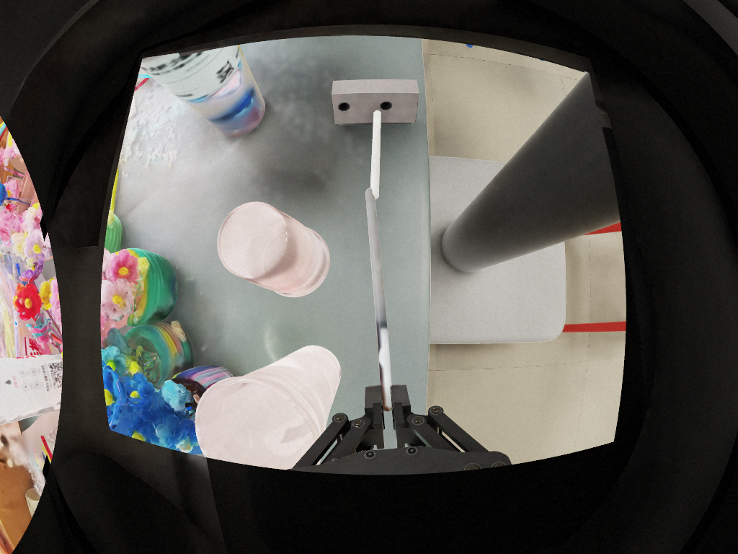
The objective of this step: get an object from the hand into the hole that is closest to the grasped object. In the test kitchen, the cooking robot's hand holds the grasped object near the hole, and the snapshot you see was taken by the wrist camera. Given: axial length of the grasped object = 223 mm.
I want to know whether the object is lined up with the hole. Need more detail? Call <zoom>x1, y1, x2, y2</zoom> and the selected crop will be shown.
<zoom>320, 60, 420, 160</zoom>
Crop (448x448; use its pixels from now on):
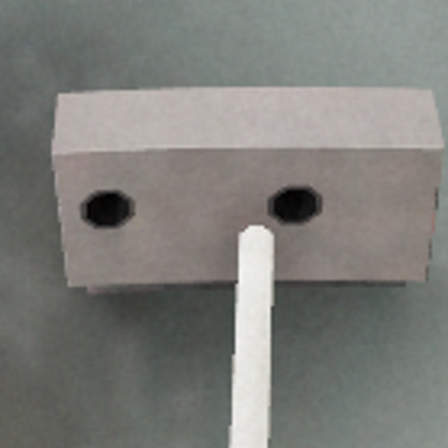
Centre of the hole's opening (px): (295, 205)
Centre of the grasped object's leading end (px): (255, 231)
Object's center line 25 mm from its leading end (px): (261, 318)
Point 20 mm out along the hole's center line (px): (300, 270)
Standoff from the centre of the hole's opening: 1.22 cm
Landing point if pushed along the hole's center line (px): (253, 193)
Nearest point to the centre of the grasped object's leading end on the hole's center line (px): (298, 244)
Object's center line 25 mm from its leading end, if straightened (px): (260, 319)
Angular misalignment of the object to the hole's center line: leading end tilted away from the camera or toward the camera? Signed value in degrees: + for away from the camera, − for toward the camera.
1
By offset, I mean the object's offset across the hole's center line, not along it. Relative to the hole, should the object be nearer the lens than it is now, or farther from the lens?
Farther
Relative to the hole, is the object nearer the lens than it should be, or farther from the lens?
Nearer
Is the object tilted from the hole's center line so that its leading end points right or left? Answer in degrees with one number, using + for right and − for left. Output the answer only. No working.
-1
